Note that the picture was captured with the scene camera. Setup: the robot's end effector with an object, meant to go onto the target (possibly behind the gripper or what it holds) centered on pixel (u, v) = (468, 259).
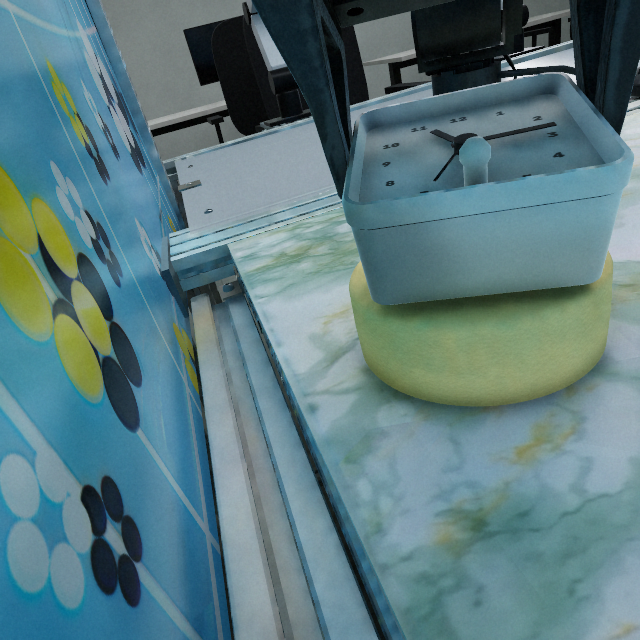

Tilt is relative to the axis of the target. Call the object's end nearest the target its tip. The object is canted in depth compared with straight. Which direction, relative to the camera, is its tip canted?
Away from the camera

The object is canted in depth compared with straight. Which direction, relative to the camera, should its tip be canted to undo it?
Toward the camera

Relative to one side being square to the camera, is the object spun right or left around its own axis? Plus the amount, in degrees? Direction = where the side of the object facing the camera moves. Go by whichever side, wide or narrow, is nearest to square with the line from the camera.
Right, 5 deg

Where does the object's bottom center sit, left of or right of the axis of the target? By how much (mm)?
Right, 0.9 mm

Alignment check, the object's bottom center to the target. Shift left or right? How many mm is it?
Left, 0.9 mm
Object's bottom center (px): (469, 235)
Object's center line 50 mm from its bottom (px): (464, 109)
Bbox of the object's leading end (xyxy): [370, 174, 607, 309]
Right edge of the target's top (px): (607, 244)
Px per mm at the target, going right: 2.5
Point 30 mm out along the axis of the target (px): (463, 187)
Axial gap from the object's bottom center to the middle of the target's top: 10.5 mm
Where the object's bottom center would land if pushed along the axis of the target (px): (471, 259)
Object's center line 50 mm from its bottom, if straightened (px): (459, 101)
